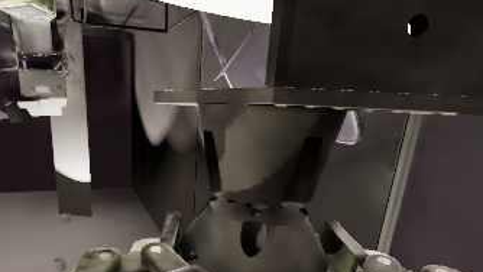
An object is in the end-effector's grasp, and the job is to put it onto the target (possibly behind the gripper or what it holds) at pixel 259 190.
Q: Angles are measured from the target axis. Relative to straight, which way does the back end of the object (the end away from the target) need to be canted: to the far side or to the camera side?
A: Camera side

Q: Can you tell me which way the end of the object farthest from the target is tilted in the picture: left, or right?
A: Left

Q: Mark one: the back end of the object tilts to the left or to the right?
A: left

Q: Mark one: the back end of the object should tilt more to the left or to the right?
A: right
